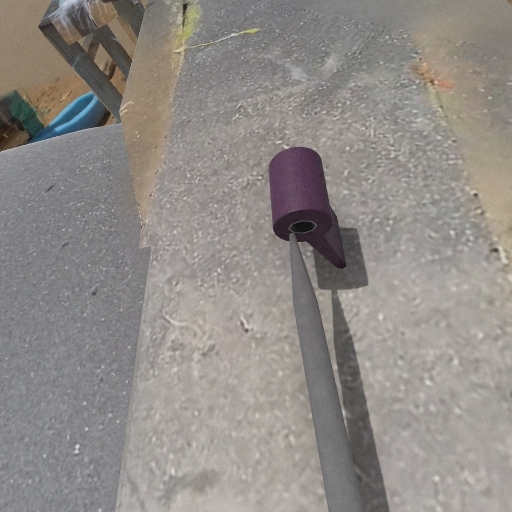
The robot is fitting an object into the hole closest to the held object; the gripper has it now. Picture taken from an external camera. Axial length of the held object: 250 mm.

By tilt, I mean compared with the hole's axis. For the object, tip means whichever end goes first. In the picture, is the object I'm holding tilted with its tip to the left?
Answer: Yes
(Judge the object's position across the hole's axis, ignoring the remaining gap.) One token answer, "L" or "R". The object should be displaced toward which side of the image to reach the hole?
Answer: R
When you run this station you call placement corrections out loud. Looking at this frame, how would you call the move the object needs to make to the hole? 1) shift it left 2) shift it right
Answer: 2
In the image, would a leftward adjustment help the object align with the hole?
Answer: No
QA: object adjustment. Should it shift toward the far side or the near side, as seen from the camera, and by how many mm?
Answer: Near side, 1.5 mm
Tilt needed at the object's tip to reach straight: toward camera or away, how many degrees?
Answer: Away, 9°
